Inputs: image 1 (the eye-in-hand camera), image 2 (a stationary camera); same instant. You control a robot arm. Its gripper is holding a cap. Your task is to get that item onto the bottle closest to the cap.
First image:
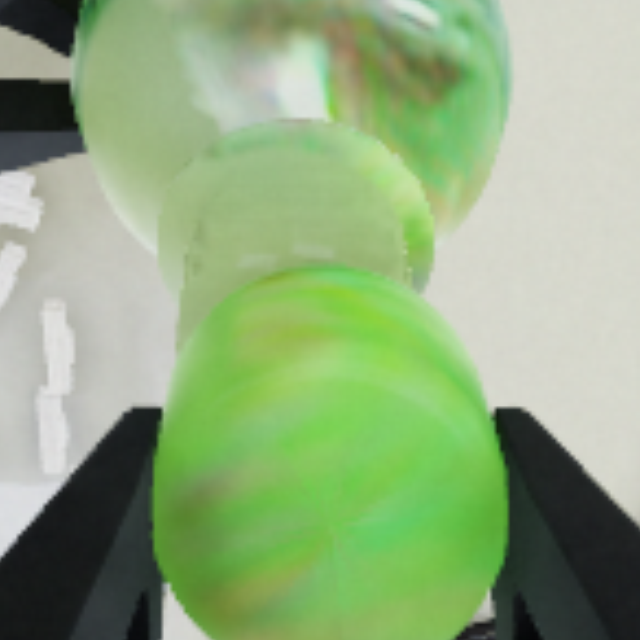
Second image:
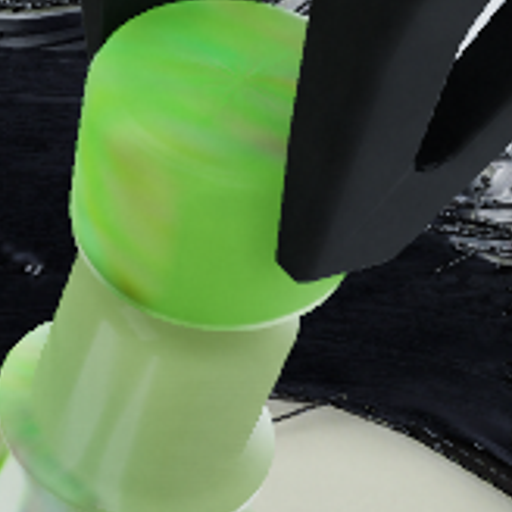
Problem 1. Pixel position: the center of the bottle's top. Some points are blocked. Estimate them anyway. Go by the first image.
x=297, y=346
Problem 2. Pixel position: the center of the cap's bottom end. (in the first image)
x=324, y=413
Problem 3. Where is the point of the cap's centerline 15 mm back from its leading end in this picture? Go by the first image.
x=327, y=495
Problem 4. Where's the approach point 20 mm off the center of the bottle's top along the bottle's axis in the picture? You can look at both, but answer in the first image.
x=298, y=498
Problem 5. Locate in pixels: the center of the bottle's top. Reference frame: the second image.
x=189, y=289
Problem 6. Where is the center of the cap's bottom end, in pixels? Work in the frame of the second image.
x=215, y=222
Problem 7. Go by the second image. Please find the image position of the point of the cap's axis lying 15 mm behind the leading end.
x=234, y=113
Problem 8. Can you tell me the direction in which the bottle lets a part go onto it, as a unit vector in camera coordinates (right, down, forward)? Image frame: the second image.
[-0.36, 0.84, 0.40]
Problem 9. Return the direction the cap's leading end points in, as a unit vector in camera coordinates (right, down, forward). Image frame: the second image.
[-0.17, 0.79, 0.58]
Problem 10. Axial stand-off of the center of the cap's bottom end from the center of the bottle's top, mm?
6 mm
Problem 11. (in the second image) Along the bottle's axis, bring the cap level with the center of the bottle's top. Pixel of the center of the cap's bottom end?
x=196, y=269
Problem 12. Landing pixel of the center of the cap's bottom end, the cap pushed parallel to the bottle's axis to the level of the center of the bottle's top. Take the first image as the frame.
x=323, y=369
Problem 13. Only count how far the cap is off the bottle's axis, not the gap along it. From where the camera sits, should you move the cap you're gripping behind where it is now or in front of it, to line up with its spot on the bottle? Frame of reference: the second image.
In front
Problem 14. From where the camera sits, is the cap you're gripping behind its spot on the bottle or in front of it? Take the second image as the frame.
Behind
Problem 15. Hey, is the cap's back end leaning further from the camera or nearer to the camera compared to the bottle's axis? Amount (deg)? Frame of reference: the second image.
Nearer, 12 degrees
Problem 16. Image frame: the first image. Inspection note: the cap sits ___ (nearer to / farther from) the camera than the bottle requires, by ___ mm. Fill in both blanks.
Farther from, 3 mm
